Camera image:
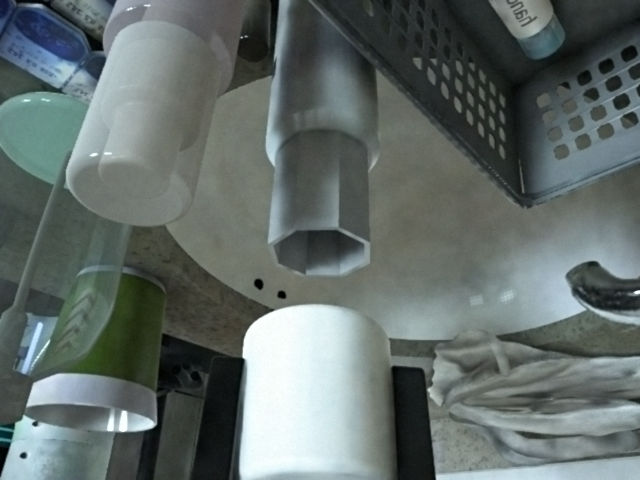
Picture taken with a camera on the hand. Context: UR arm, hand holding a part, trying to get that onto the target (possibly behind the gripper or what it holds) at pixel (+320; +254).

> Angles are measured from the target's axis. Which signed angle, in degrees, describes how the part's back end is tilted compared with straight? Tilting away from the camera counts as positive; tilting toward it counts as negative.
-7.6°
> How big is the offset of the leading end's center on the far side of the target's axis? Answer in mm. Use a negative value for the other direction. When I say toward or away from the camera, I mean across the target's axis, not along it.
-3
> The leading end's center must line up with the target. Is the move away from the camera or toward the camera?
away
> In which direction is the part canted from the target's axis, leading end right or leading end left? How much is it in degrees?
left, 0.5 degrees
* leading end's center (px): [316, 338]
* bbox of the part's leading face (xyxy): [246, 300, 388, 369]
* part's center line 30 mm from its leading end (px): [314, 470]
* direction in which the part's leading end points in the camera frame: [0.02, -0.78, 0.63]
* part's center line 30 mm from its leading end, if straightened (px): [312, 474]
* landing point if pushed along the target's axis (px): [319, 248]
